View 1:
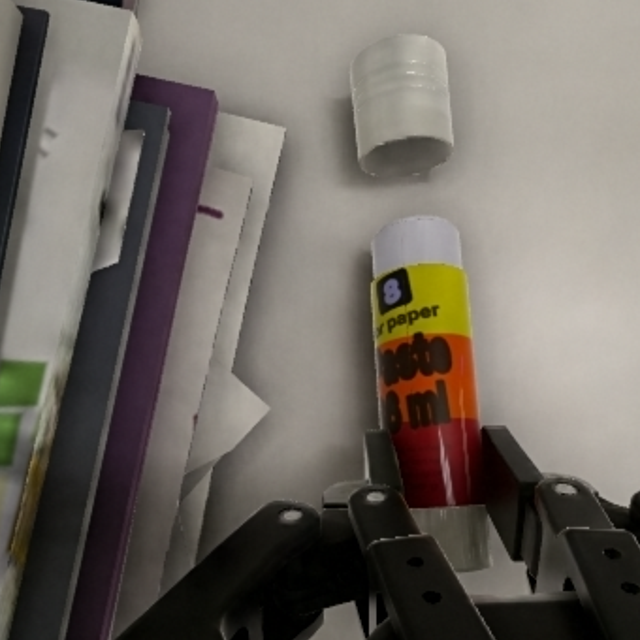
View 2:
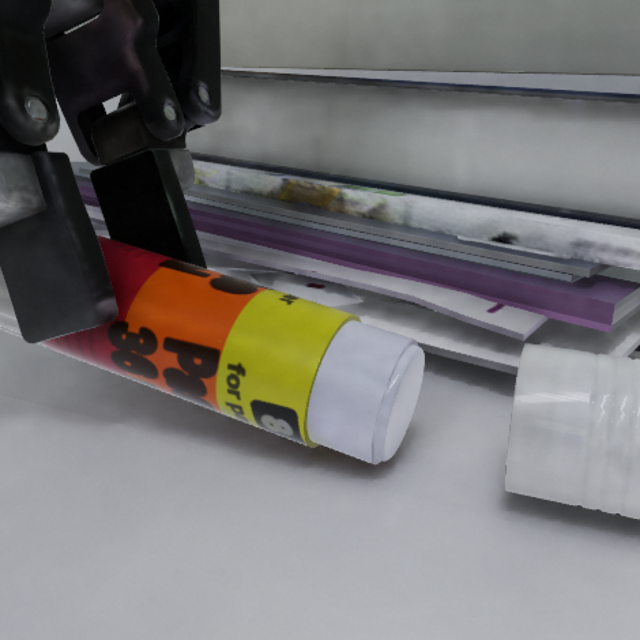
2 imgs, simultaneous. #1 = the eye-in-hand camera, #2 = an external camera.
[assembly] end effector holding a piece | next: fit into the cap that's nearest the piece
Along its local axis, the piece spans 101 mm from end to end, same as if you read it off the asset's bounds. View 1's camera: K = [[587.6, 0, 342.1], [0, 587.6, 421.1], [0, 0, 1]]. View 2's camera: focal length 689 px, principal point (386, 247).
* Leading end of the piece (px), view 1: (414, 233)
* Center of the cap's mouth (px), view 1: (406, 158)
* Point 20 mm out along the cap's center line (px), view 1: (412, 223)
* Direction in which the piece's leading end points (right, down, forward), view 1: [-0.06, -0.99, 0.13]
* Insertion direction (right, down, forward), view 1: [-0.10, -1.00, -0.01]
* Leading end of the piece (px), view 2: (405, 404)
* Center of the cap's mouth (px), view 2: (516, 415)
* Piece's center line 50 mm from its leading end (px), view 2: (201, 334)
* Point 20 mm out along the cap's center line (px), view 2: (419, 398)
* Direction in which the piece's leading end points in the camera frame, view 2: [0.92, 0.26, -0.28]
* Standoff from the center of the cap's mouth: 23 mm
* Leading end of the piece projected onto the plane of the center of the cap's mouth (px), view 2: (515, 424)
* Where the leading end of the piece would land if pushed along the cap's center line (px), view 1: (407, 160)

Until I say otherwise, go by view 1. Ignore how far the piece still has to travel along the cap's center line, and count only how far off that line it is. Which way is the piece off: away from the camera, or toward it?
away

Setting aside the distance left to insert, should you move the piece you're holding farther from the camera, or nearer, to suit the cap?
Nearer

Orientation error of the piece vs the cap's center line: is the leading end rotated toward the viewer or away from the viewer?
Away

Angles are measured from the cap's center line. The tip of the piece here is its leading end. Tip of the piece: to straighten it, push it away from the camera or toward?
Toward
